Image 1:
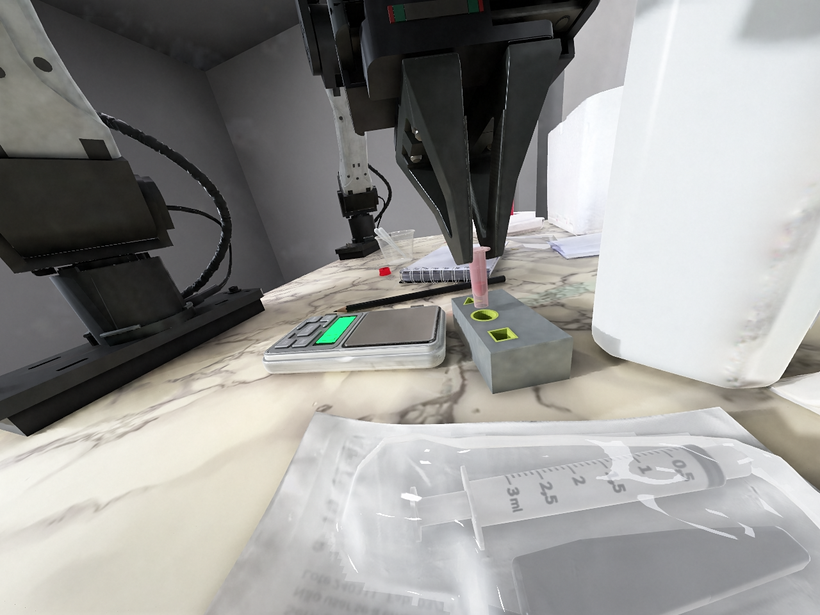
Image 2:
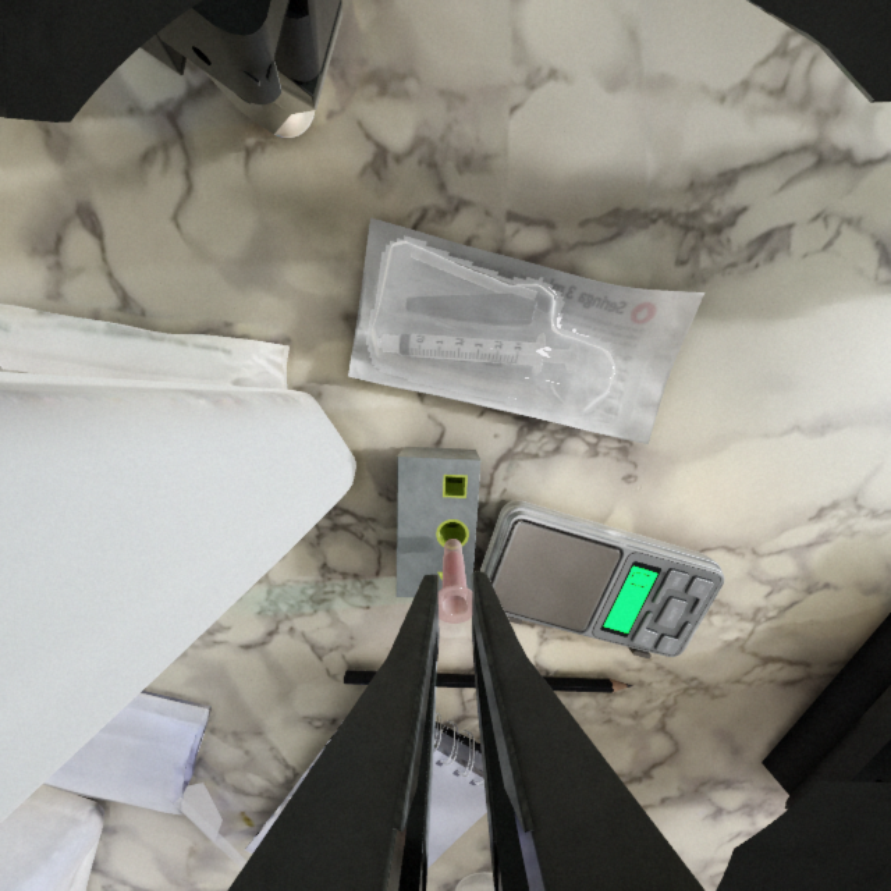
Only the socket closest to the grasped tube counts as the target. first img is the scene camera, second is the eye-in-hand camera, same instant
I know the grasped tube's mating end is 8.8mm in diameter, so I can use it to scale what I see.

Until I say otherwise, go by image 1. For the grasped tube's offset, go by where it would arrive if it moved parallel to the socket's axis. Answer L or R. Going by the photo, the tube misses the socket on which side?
L

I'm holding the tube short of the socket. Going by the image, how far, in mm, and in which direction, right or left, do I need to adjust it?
1.2 mm, right

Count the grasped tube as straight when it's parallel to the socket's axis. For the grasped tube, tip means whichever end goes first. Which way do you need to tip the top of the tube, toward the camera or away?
toward

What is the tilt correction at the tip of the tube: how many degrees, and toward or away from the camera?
3.6° away from the camera

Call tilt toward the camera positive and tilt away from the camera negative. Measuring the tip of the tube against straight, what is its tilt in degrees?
+3.6°

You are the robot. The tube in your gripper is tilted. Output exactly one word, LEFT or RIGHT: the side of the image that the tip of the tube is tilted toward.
RIGHT

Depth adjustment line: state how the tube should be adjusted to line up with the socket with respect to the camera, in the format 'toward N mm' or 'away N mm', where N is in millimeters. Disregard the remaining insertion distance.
toward 3.1 mm

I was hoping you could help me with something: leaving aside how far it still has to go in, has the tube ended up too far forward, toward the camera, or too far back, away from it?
back

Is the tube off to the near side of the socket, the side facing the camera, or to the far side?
far
